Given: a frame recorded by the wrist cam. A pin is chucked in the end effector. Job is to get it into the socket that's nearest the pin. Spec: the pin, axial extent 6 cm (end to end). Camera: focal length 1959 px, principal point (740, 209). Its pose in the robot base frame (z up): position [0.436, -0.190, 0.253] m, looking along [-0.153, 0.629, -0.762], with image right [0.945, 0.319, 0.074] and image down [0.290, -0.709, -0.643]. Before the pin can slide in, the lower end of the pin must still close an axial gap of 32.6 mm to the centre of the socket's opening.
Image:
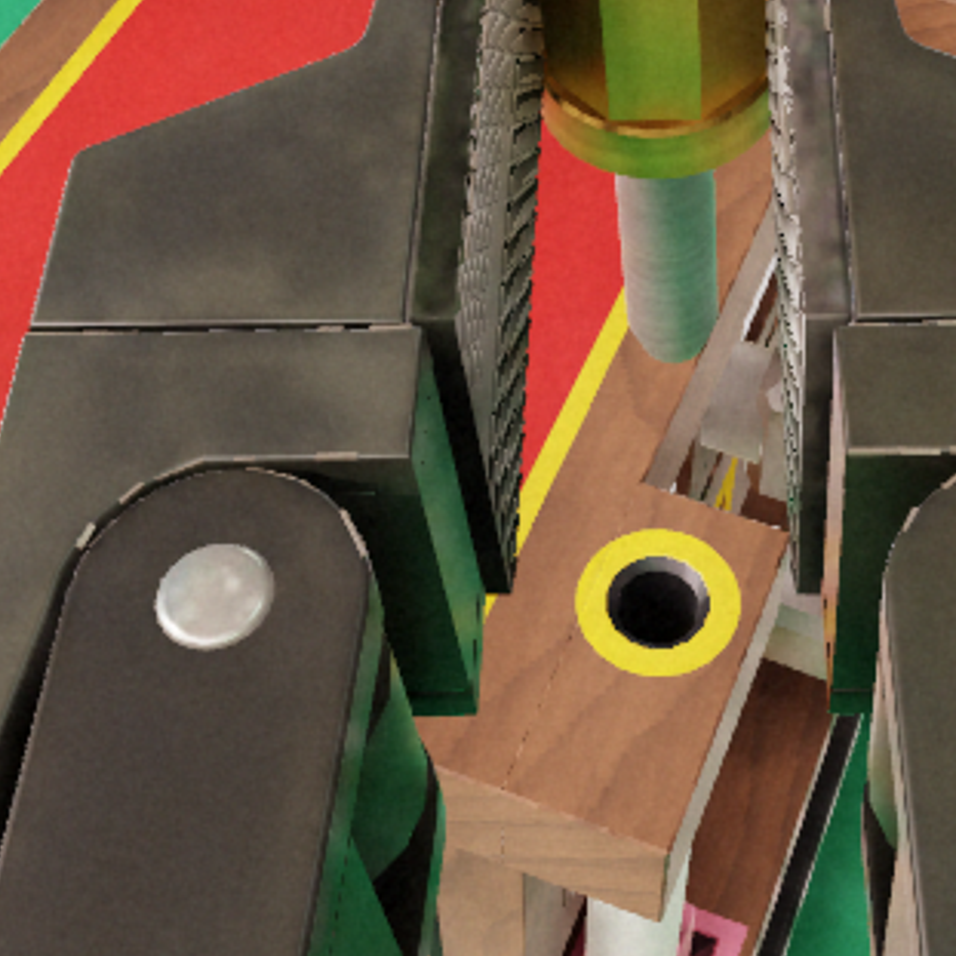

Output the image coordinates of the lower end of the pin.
(673, 340)
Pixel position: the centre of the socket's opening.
(658, 601)
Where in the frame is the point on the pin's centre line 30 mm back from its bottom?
(656, 16)
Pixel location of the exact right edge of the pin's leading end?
(711, 341)
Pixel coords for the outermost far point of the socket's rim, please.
(661, 560)
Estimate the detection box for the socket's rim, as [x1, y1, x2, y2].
[612, 560, 703, 642]
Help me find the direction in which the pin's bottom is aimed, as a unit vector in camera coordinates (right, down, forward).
[0.01, 0.65, 0.76]
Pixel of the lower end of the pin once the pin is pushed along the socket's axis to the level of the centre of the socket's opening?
(654, 583)
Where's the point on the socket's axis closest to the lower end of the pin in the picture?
(678, 360)
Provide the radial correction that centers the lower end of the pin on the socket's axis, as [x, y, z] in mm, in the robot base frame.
[0.8, -1.4, 0.0]
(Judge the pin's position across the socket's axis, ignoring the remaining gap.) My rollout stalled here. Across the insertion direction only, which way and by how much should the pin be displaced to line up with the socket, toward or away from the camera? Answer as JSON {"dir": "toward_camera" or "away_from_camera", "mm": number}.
{"dir": "toward_camera", "mm": 1.6}
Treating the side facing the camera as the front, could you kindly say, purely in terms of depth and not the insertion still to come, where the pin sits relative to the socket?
Behind it
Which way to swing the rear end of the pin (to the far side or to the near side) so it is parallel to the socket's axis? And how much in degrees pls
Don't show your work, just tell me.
0°
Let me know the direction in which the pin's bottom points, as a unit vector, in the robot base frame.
[0.08, 0.02, -1.00]
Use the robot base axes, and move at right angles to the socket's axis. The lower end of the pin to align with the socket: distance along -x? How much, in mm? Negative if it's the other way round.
-0.8
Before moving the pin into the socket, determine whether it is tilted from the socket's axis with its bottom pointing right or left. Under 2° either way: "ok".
right
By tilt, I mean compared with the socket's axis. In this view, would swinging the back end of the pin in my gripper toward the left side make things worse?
Yes
